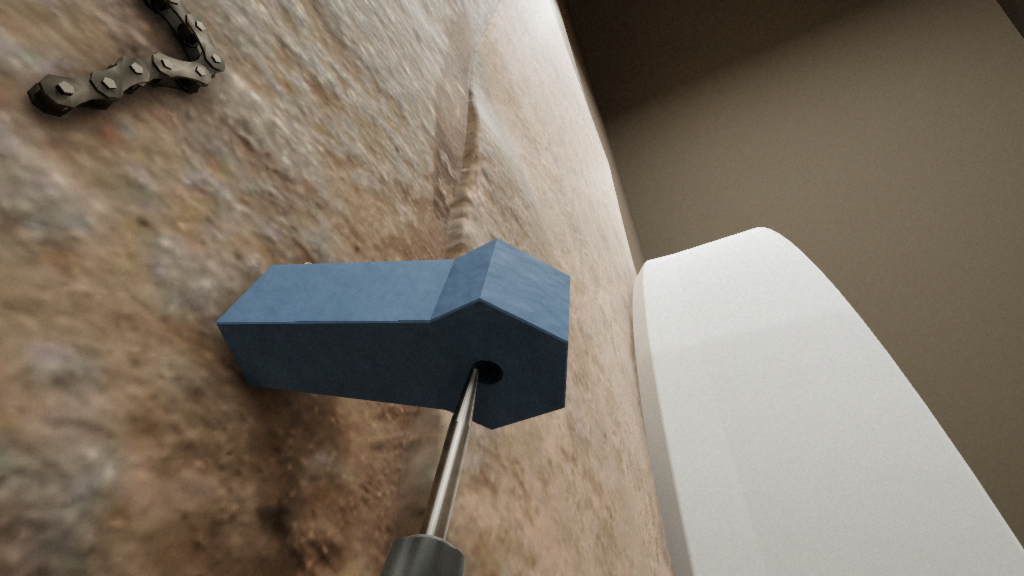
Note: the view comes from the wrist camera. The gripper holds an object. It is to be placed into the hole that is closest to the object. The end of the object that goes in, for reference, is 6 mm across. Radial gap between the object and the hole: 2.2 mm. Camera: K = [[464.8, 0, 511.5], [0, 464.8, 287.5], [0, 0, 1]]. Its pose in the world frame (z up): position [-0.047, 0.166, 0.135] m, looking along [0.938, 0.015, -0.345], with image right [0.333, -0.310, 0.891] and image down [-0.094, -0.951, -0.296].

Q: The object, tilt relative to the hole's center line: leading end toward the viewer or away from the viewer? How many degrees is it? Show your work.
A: Leading end at (474, 370)
50 mm back along its center line: (431, 541)
If it were straight, that would be at (431, 539)
The difference has a component of 1.9 px away from the viewer
At about 2.17 px/mm, that's 1.9 / 2.17 = 0.9 mm
Its tail end leans asin(0.9 / 50) = 1° that way, so its leading end points toward the viewer
Final answer: 1 deg toward

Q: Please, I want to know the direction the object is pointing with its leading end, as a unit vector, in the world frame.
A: [0.84, 0.54, 0.01]

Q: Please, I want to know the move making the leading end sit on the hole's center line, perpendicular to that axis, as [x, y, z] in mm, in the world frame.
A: [1.3, -2.2, 2.6]

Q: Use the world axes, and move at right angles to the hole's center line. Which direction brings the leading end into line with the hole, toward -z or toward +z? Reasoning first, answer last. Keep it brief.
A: Move to the right ≈ 3.6 mm, along [0.32, -0.52, 0.79]
Move away from the viewer ≈ 0.4 mm, along [0.42, -0.67, -0.61]
z: 3.6 × 0.79 + 0.4 × -0.61 = 2.6 mm
Final answer: +z

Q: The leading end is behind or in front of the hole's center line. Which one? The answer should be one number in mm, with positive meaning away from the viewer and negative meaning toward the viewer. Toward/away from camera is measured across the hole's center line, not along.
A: -0.4

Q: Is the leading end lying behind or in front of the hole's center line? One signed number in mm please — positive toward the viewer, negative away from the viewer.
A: 0.4
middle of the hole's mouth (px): (486, 372)
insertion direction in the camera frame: [0.12, -0.58, 0.80]

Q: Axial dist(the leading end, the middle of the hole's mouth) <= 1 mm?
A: yes
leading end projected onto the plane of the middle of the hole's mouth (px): (474, 369)
